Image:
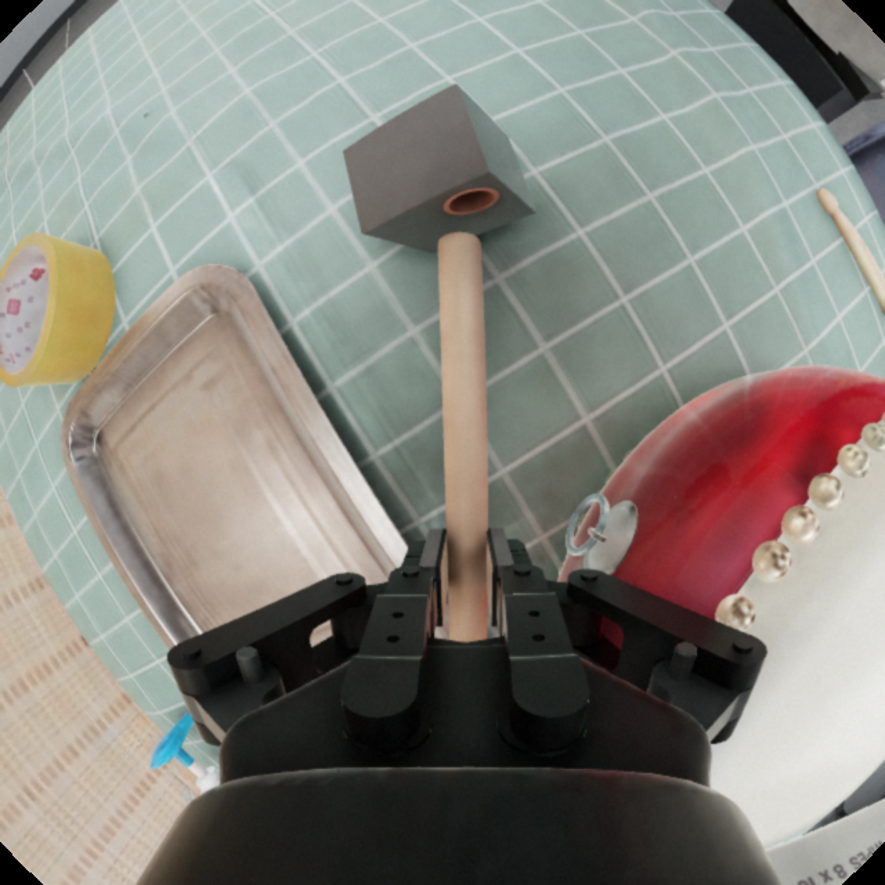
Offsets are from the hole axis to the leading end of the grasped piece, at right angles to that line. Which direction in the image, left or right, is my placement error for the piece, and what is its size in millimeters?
Left, 8.1 mm

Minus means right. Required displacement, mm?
-8.1 mm

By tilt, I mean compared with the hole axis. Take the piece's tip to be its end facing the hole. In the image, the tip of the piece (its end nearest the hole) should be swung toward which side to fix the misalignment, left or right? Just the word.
left

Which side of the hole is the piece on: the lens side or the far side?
the far side
